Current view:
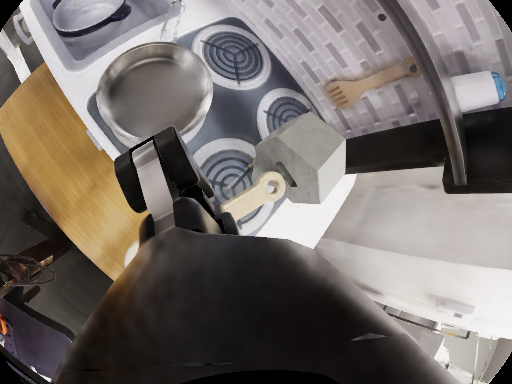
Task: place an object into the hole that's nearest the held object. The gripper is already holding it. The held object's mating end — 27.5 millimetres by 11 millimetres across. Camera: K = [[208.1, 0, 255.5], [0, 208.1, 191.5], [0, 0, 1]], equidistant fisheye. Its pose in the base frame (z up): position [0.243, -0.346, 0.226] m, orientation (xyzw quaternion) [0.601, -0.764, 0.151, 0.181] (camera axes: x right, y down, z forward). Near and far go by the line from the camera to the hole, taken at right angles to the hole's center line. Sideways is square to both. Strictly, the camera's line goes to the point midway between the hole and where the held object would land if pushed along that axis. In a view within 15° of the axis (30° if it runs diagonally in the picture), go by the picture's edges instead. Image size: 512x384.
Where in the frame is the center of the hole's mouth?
(286, 174)

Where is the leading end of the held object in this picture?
(282, 179)

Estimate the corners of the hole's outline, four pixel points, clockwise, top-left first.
(274, 163), (281, 161), (298, 186), (290, 187)

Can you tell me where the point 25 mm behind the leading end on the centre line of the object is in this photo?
(260, 192)

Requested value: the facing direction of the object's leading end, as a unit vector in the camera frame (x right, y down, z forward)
[0.81, -0.48, 0.35]

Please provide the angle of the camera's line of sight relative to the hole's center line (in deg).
60

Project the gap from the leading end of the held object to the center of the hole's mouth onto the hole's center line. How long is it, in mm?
2 mm

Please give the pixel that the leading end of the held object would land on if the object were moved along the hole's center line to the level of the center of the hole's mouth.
(283, 178)

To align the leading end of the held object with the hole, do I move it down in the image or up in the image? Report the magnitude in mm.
1 mm up

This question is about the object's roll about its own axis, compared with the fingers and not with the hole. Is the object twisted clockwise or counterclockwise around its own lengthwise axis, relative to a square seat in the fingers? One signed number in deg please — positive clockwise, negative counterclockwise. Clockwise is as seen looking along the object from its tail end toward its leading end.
3

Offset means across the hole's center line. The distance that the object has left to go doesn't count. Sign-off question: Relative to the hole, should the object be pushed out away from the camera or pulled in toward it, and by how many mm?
In toward the camera, 10 mm

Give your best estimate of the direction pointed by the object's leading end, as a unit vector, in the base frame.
[0.26, -0.96, 0.06]

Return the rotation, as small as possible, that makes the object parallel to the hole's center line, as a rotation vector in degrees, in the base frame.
[3, 2, 11]

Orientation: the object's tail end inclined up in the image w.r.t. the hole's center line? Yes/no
yes

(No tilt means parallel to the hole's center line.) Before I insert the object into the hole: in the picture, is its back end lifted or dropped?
Lifted

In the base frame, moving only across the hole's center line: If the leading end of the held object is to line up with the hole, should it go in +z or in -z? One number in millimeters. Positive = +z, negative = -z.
9

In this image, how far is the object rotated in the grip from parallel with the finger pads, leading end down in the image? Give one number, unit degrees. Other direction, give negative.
0
